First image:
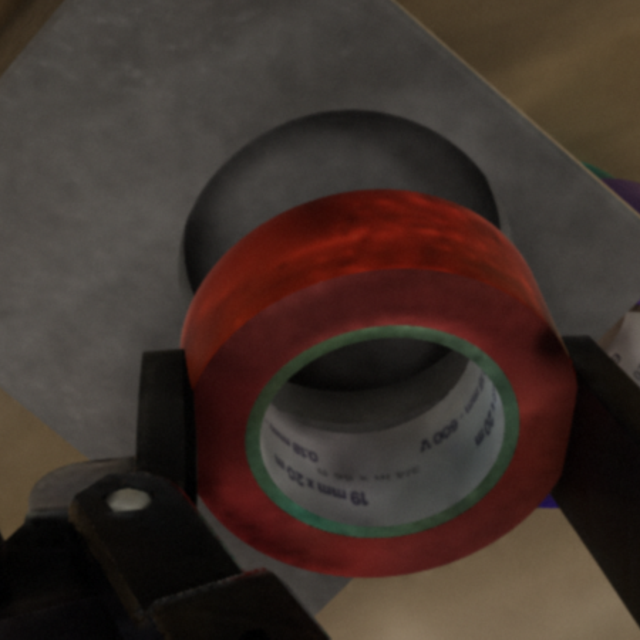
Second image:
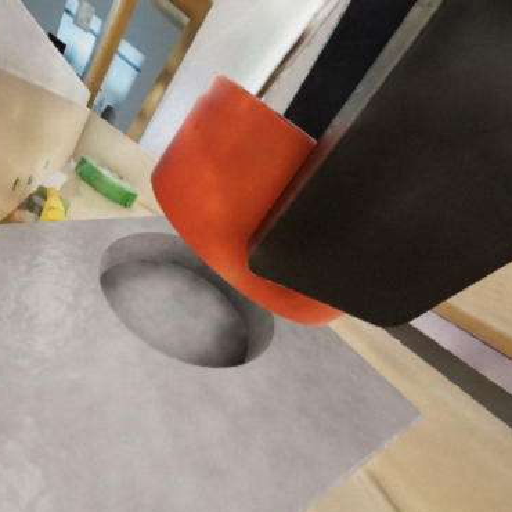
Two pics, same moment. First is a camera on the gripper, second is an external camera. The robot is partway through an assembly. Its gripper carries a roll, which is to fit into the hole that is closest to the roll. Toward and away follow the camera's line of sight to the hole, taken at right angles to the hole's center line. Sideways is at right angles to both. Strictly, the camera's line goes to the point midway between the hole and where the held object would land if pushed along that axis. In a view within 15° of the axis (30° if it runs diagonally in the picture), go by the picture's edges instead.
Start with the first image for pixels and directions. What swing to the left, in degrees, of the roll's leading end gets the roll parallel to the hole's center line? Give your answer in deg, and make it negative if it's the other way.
-4
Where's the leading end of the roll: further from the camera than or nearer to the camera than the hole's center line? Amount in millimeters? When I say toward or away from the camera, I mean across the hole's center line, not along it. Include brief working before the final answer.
The first image: leading end at (361,345), hole at (344,271)
The second image: leading end at (241,237), hole at (186,286)
Let g be the gap along the axis, d the offset away from the first image's camera, and s the offset to the right in the first image
s ≈ 0.7 mm
In the first image it looks 10.9 mm out along the axis: 0.35 g + 0.94 d = 10.9
In the second image it looks 15.9 mm out along the axis: 0.82 g + 0.16 d + 0.55 s = 15.9
Solving: g = 18.0 mm, d = 4.9 mm
Final answer: further, 4.9 mm
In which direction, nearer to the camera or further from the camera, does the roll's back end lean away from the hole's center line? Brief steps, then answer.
If it were straight, the roll would be seen about 24° from end-on
It's seen about 37° from end-on
Its back end leans 37 - 24 = 13° further from the camera, so its leading end points nearer to the camera
Final answer: further
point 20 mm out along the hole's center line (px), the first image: (352,319)
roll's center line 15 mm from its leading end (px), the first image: (379,412)
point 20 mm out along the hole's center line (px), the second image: (226,224)
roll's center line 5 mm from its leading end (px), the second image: (259,219)
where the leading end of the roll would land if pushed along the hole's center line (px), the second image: (202,290)
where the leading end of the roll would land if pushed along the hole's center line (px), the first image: (353,299)
